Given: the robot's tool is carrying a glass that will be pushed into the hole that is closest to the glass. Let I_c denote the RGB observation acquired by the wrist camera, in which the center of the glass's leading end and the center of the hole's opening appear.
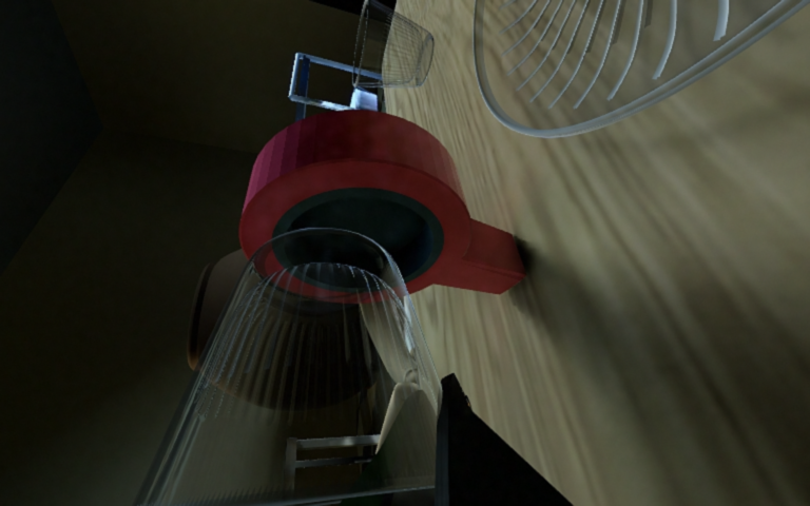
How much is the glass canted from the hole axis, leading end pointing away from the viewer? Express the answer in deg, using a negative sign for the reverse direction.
-1
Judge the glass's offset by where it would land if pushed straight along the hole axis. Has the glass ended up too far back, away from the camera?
No
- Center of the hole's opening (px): (360, 250)
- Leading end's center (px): (325, 269)
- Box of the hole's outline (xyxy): [284, 197, 433, 288]
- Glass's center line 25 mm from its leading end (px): (323, 326)
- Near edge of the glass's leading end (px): (322, 225)
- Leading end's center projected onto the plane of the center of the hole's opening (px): (326, 240)
